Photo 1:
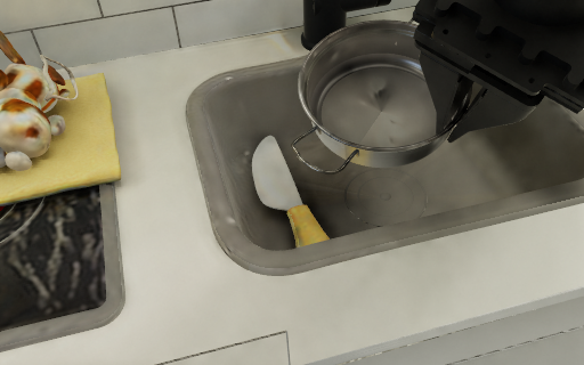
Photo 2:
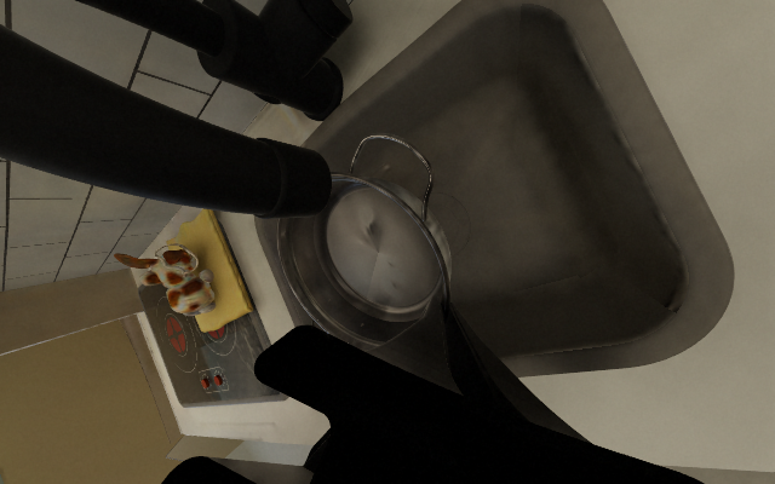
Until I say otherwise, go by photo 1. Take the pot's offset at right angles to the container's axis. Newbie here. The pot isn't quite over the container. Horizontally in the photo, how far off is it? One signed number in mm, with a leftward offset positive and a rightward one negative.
+5 mm

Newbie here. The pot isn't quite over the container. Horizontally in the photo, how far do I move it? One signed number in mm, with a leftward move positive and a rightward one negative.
-5 mm

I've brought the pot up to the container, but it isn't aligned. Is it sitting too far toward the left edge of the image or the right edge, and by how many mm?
The left edge, 5 mm

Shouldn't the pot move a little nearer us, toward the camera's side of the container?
No

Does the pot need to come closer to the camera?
No.

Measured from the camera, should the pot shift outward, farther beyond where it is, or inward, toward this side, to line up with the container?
Outward

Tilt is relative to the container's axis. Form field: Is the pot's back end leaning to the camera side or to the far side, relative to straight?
The back end leans 13° to the camera side.

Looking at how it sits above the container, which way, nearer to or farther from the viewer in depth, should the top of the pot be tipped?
Away from the viewer

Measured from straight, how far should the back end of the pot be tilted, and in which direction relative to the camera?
13°, away from the camera
